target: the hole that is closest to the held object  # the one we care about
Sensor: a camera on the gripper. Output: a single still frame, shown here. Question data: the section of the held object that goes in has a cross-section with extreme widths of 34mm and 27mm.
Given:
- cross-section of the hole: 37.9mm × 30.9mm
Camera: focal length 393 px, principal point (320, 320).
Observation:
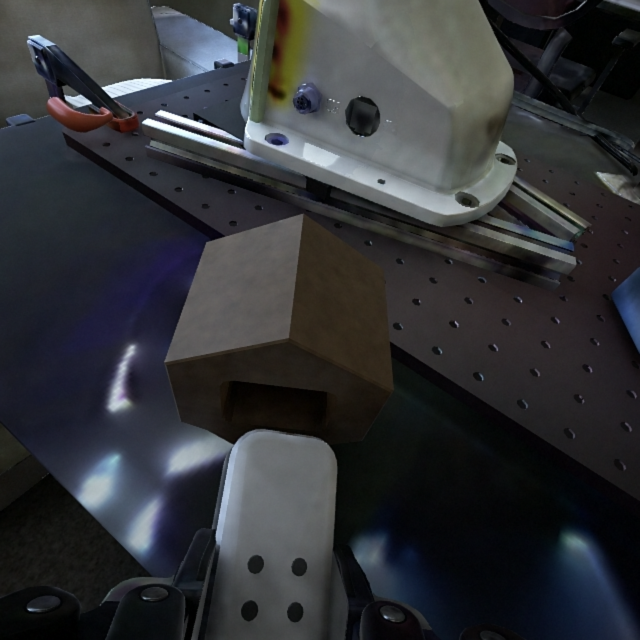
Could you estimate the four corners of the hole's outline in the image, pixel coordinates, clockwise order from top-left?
(219, 378), (340, 393), (324, 432), (222, 421)

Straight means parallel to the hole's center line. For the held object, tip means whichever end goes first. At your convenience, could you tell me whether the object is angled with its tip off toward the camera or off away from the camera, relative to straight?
Toward

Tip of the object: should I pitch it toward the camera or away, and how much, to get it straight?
Away, 11°

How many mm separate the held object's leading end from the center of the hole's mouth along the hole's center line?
7.6 mm

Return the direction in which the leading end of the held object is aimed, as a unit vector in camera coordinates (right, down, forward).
[0.08, -0.88, 0.47]

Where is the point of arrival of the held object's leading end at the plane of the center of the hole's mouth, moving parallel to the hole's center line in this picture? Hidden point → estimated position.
(284, 417)

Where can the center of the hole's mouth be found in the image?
(276, 408)

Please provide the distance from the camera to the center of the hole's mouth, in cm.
13.8 cm

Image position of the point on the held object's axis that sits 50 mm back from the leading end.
(260, 619)

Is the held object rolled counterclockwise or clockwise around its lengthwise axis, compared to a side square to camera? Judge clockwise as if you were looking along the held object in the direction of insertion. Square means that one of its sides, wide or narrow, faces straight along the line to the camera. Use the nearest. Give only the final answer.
Clockwise

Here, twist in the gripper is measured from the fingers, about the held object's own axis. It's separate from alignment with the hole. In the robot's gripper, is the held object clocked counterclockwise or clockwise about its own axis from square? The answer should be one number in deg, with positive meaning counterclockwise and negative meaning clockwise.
-10

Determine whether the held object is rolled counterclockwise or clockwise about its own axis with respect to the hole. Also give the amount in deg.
Clockwise, 10°

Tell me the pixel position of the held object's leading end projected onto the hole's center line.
(274, 429)

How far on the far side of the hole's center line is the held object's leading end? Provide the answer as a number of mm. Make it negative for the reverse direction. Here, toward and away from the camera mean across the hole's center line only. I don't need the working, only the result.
+6.2

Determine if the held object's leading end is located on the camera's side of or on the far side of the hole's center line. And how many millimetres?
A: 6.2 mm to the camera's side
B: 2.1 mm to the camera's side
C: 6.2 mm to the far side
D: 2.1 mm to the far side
C

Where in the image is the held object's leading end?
(282, 438)

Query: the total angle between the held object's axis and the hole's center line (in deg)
11°
